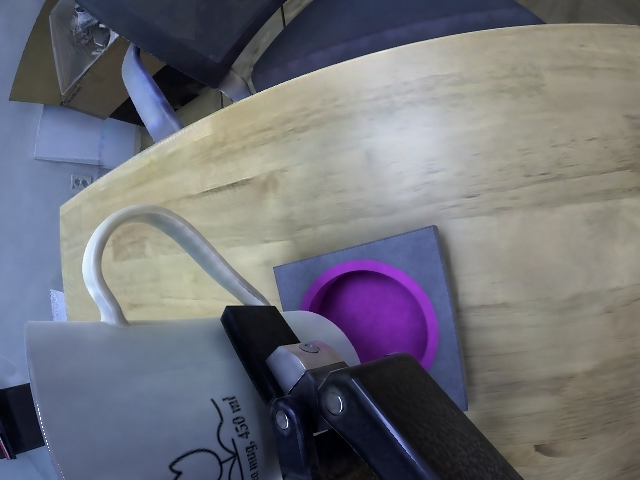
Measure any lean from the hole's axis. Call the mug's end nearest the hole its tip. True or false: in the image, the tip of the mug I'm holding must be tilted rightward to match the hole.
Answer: False
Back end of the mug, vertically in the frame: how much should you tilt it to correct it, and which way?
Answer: 2.7°, down
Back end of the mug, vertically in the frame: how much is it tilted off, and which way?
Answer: 2.7°, up
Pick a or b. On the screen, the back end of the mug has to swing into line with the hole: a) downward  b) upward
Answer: a
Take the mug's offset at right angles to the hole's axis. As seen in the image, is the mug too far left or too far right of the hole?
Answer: Too far left
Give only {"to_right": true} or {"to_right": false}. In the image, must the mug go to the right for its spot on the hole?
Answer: {"to_right": true}
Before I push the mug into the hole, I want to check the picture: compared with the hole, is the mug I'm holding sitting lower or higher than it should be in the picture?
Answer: lower
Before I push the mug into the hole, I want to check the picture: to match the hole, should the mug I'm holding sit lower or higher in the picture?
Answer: higher
